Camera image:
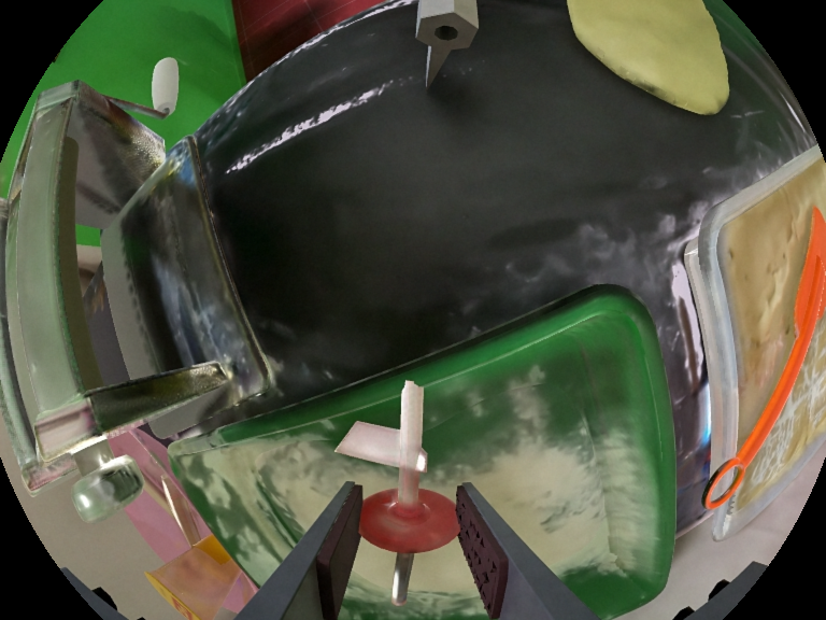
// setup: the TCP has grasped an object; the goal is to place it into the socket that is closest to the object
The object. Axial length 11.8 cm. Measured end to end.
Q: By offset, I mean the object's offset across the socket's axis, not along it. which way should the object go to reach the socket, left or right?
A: right

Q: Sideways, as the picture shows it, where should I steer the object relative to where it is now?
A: Further right

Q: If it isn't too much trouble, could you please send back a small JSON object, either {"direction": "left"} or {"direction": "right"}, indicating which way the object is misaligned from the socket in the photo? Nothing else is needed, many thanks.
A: {"direction": "left"}
